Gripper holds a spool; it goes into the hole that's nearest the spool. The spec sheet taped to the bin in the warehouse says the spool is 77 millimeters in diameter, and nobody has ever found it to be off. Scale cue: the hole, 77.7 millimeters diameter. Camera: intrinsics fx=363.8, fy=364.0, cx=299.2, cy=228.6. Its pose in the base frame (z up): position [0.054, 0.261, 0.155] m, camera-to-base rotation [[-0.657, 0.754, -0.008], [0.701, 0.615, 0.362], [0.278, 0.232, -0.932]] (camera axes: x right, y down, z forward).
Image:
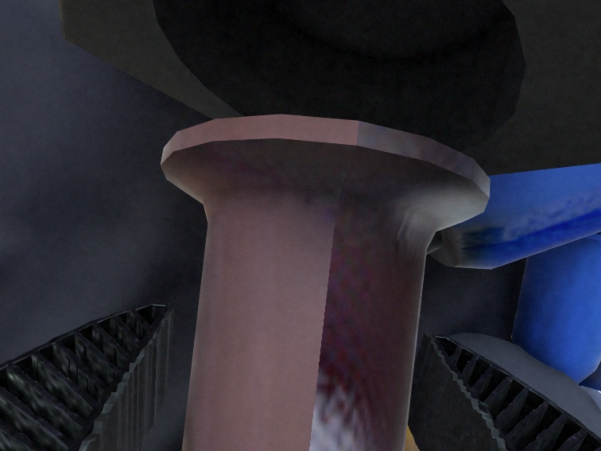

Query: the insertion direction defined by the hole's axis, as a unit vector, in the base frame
[-0.91, -0.30, -0.28]

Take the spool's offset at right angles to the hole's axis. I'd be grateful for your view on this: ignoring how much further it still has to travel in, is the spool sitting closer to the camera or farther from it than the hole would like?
farther

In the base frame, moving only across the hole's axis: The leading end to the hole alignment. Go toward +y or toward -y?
-y

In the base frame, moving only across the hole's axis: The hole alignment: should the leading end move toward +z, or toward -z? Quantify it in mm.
11.8 mm +z

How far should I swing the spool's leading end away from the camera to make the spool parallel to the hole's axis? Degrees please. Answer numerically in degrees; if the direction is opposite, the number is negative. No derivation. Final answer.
0

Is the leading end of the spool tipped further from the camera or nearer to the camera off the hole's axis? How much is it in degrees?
0 degrees

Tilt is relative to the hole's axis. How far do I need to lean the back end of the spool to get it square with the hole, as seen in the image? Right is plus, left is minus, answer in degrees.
-11°

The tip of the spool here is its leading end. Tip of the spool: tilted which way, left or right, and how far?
11° to the left

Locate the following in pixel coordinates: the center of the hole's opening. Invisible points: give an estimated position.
(325, 82)

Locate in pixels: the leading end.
(321, 186)

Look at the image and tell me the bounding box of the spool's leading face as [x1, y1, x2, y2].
[163, 116, 487, 218]

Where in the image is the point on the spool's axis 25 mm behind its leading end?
(309, 282)

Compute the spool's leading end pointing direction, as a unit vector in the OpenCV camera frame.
[0.12, -0.98, 0.15]

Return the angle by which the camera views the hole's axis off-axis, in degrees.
59

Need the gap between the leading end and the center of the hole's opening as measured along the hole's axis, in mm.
18.5

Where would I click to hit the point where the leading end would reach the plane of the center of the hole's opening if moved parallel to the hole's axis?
(342, 122)
